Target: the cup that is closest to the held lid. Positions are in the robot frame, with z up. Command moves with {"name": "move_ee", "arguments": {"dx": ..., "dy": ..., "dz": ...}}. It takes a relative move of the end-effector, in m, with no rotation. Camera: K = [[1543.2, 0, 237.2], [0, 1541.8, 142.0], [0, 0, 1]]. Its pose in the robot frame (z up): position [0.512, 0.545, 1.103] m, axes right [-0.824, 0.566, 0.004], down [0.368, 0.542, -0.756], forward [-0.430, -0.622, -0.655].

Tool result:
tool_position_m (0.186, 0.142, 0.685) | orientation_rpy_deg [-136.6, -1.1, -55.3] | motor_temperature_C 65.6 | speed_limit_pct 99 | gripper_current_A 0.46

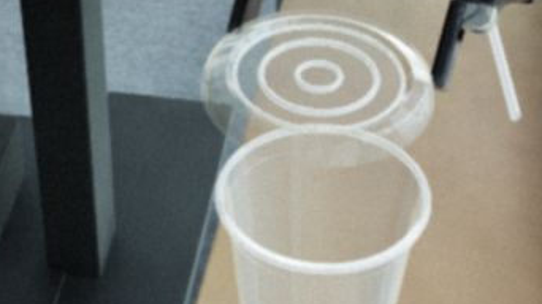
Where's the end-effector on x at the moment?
0.186
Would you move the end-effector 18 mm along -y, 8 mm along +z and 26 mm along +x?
{"name": "move_ee", "arguments": {"dx": 0.026, "dy": -0.018, "dz": 0.008}}
